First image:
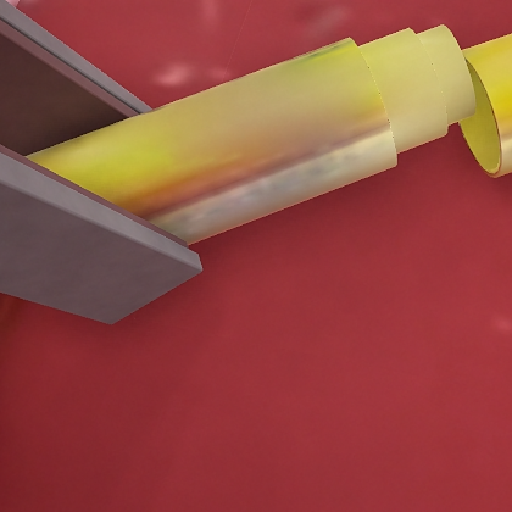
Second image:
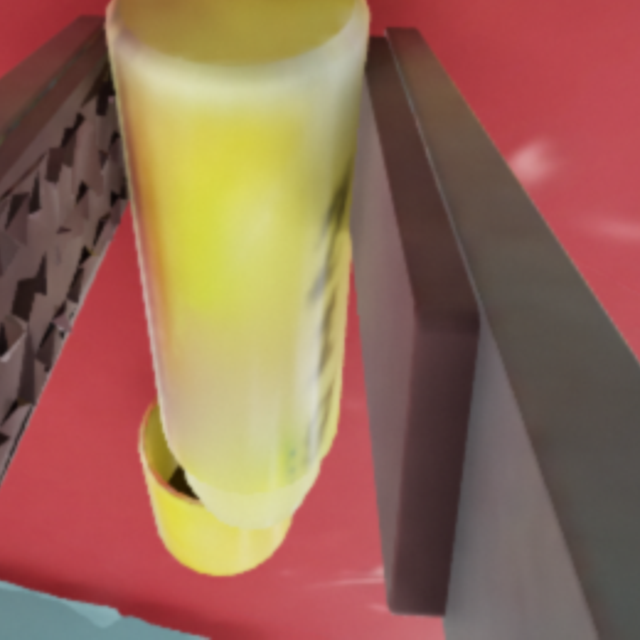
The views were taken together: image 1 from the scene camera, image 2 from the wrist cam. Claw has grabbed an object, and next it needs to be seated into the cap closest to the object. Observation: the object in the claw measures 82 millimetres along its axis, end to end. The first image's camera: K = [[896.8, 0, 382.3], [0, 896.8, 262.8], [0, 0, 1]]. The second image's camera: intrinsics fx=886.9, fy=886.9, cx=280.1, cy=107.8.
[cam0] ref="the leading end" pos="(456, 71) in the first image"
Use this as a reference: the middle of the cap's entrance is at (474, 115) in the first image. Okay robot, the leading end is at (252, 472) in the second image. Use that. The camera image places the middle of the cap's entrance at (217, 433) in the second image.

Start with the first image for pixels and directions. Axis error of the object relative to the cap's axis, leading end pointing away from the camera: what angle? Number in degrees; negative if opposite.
-3
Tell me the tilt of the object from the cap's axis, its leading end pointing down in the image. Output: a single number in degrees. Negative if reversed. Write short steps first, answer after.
Leading end at (456, 71)
50 mm back along its center line: (195, 168)
If it were straight, that would be at (190, 159)
The difference has a component of 10.0 px down in the image
At about 5.81 px/mm, that's 10.0 / 5.81 = 1.7 mm
Its back end leans asin(1.7 / 50) = 2° that way, so its leading end points up in the image
Answer: -2
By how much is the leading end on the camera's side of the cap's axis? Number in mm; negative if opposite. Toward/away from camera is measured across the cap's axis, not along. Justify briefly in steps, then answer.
The first image: leading end at (456, 71), cap at (474, 115)
The second image: leading end at (252, 472), cap at (217, 433)
Let g be the gap along the axis, d the offset away from the first image's camera, and s the offset downward in the first image
s ≈ -8.7 mm
In the first image it looks 0.6 mm out along the axis: 0.96 g + 0.29 d + 0.01 s = 0.6
In the second image it looks 4.6 mm across the axis (right is positive): 0.71 d - 0.7 s = 4.6
Solving: g = 1.3 mm, d = -2.1 mm
Answer: 2.1
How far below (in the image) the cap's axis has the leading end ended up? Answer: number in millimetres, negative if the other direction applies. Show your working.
Leading end at (456, 71), cap at (474, 115)
Gap along the axis ≈ 1.3 mm
Pushed straight in, it lands at (463, 68)
Its miss has a component of 48.0 px up in the image
Scale that way ≈ 5.53 px/mm
Offset = 48.0 / 5.53 = 8.7 mm
Answer: -8.7
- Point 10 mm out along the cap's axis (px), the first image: (424, 132)
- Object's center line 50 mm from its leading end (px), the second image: (245, 241)
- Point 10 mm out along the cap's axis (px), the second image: (213, 400)
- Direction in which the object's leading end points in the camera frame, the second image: [0.00, 0.78, 0.62]
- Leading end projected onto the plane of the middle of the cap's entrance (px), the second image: (252, 476)
